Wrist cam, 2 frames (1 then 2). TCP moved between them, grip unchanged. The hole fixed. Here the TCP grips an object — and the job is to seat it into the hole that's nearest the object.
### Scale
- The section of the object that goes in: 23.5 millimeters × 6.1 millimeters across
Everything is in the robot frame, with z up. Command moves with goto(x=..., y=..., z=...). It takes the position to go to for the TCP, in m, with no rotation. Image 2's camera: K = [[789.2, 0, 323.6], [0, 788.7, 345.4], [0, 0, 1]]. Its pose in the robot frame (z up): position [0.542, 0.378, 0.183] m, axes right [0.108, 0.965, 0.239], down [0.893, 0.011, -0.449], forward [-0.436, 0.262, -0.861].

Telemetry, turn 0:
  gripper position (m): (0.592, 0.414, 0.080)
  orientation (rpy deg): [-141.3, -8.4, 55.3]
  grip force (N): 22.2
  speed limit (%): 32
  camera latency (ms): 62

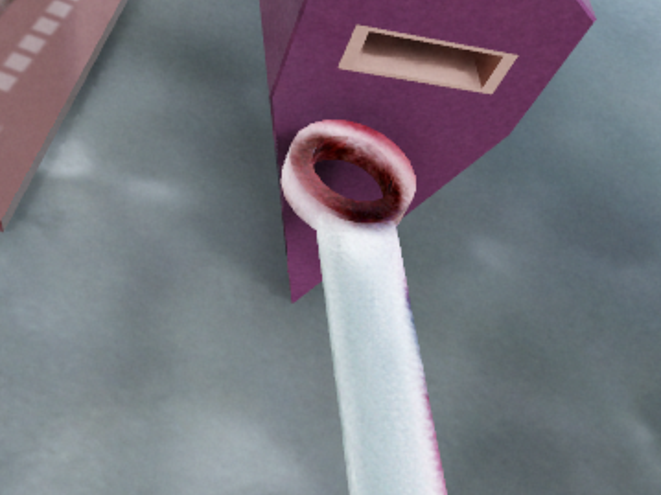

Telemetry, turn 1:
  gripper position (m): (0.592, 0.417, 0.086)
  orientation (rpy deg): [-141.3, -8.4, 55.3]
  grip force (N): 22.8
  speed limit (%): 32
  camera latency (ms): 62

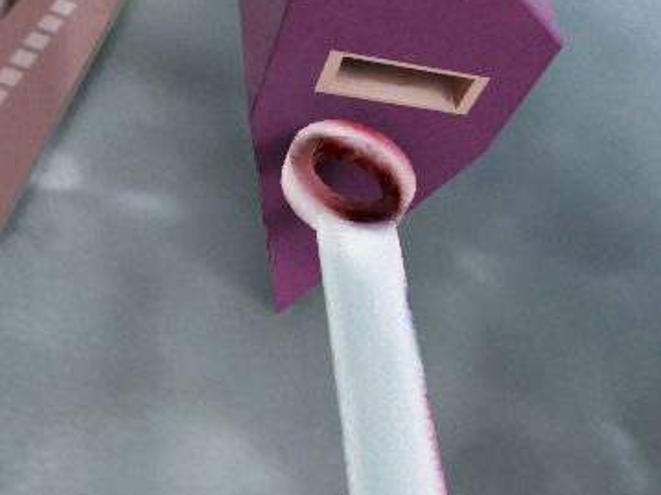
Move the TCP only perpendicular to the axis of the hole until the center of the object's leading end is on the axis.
goto(x=0.592, y=0.426, z=0.097)

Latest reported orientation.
[-141.3, -8.4, 55.3]

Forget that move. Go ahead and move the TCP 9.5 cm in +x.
goto(x=0.687, y=0.417, z=0.086)

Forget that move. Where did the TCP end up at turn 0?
(0.592, 0.414, 0.080)

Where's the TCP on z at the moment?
0.086
